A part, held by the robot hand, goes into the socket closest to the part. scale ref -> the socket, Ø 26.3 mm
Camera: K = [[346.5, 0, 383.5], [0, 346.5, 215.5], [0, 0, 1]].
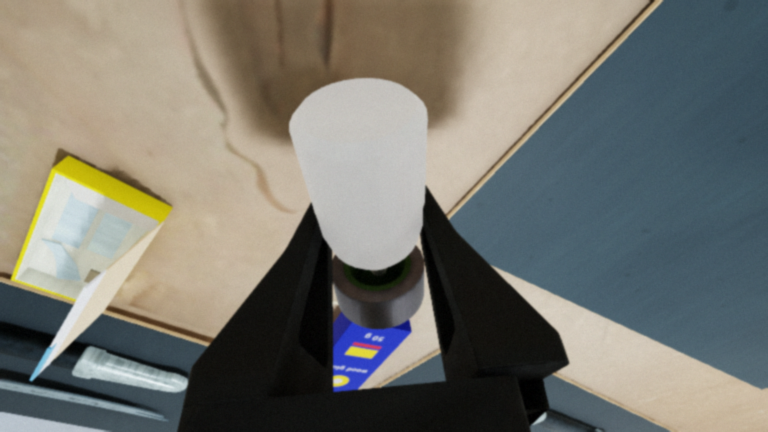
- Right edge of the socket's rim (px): (404, 259)
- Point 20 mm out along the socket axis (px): (373, 232)
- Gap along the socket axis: 0 mm
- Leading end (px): (378, 269)
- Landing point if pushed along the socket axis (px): (379, 269)
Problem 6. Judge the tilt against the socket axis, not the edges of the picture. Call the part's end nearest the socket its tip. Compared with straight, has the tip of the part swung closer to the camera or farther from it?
farther
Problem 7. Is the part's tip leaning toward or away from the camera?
It's leaning away from the camera.
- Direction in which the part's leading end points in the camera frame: [0.06, 0.67, 0.74]
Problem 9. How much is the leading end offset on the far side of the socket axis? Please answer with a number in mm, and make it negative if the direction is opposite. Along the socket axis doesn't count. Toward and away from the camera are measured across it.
-4
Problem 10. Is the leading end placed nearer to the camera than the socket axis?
Yes
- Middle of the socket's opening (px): (377, 263)
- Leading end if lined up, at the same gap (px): (377, 262)
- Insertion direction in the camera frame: [0.07, 0.76, 0.65]
